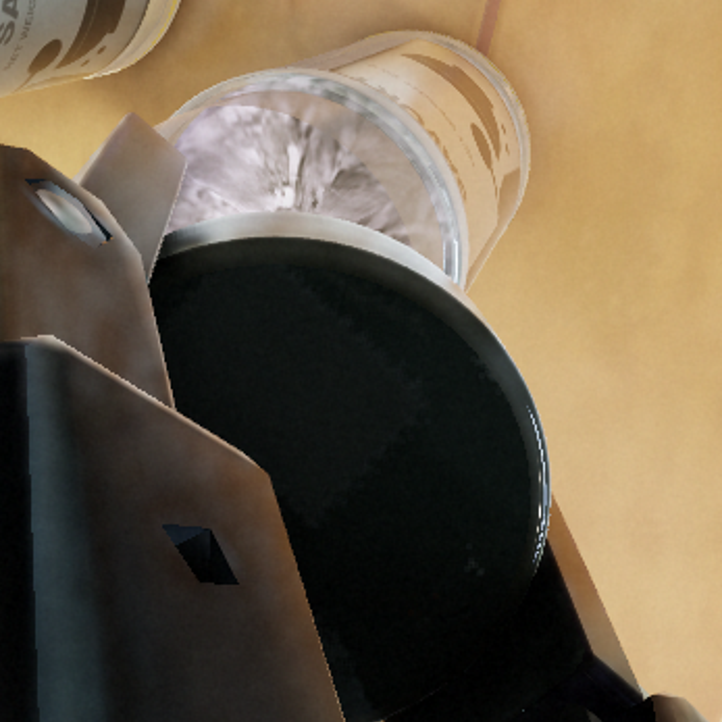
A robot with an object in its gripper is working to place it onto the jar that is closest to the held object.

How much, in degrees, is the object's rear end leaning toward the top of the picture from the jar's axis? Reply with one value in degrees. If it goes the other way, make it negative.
3
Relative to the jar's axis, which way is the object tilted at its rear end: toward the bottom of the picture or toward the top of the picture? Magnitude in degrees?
3 degrees up
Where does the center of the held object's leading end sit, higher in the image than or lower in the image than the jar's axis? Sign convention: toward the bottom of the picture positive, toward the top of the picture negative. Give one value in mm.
7.7
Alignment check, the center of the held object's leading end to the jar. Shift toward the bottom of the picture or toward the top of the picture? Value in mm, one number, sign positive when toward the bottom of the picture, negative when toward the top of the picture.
-7.7
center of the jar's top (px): (281, 259)
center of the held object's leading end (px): (275, 458)
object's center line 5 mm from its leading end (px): (275, 480)
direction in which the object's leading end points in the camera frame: [-0.01, -0.35, 0.94]
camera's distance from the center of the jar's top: 13.2 cm
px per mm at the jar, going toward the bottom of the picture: 8.0
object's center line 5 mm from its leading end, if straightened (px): (256, 482)
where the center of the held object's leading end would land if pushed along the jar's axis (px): (374, 329)
